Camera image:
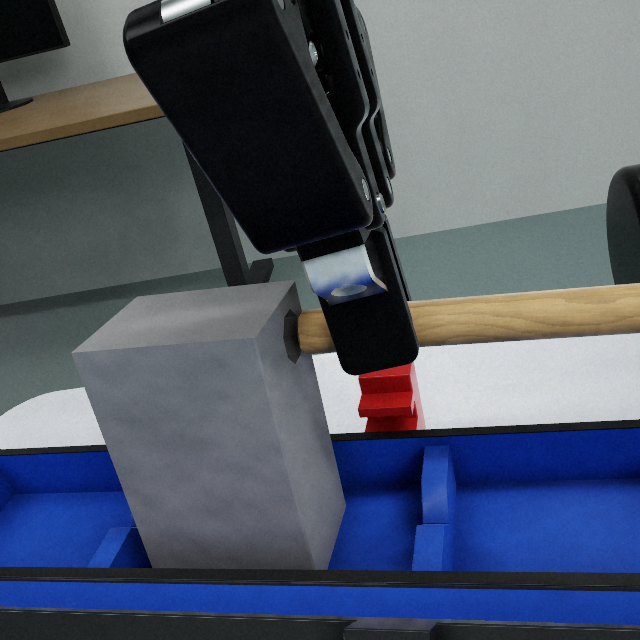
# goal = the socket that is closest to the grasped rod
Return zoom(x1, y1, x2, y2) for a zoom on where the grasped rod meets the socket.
zoom(220, 280, 350, 410)
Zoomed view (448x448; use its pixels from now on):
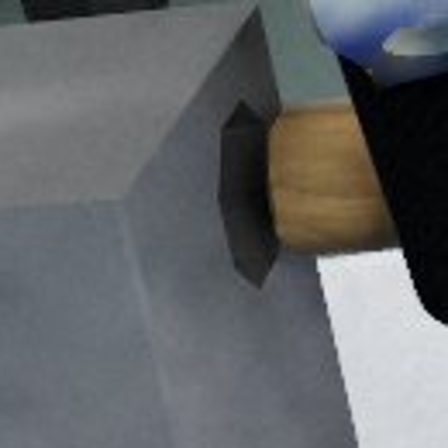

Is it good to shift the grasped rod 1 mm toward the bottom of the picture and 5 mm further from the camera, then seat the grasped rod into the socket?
No. That move goes the wrong way. Swing the grasped rod's back end 3 deg nearer to the camera, pivoting on its leading end. Move the grasped rod 1 mm toward the bottom of the picture and 5 mm nearer to the camera. Then push it straight in.
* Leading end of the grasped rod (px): (282, 180)
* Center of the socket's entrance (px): (250, 194)
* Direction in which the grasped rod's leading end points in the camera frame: [-0.97, 0.07, 0.23]
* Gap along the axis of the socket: 1 mm
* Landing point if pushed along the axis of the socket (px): (269, 181)
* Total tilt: 3 deg
